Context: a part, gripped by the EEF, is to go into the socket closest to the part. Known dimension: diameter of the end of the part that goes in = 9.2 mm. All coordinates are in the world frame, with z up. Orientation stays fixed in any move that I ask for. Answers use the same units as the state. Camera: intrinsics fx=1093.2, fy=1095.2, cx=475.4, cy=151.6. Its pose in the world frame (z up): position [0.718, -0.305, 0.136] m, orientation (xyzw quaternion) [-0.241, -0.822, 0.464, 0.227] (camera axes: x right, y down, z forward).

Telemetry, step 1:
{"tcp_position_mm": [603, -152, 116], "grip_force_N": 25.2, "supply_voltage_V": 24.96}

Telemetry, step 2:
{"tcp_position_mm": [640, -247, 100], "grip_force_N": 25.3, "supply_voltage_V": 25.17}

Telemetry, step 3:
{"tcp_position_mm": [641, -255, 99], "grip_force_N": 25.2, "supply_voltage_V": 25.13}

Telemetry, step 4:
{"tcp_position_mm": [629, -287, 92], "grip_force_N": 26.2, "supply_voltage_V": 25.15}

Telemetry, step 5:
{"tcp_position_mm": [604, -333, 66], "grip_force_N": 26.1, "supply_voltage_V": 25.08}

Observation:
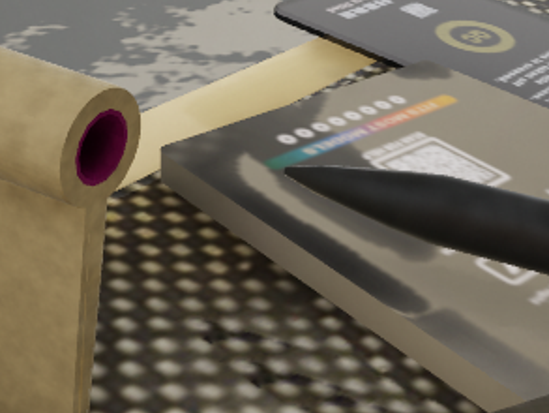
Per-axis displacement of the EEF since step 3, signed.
[-37, -78, -33]
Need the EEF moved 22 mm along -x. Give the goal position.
[582, -333, 66]
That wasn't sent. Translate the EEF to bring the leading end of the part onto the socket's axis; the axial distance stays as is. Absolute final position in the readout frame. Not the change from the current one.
[604, -333, 60]
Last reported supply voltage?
25.08 V
